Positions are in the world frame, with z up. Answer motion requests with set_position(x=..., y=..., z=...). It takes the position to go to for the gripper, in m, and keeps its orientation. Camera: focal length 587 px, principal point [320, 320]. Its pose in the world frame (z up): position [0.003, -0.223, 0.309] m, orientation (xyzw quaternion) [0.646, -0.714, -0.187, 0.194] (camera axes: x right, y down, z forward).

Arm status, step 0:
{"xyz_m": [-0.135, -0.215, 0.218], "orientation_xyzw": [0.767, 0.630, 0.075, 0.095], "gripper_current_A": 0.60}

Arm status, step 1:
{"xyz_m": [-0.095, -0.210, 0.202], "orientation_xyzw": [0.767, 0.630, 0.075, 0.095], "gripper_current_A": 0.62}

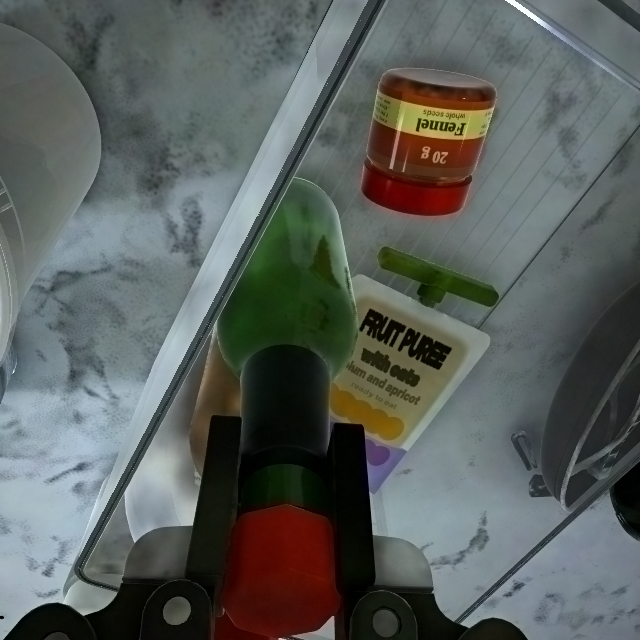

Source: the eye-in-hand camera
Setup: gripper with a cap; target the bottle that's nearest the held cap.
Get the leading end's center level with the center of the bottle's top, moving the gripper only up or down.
set_position(x=-0.095, y=-0.210, z=0.199)
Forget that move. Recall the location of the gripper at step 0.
[-0.135, -0.215, 0.218]
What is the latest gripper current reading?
0.62 A
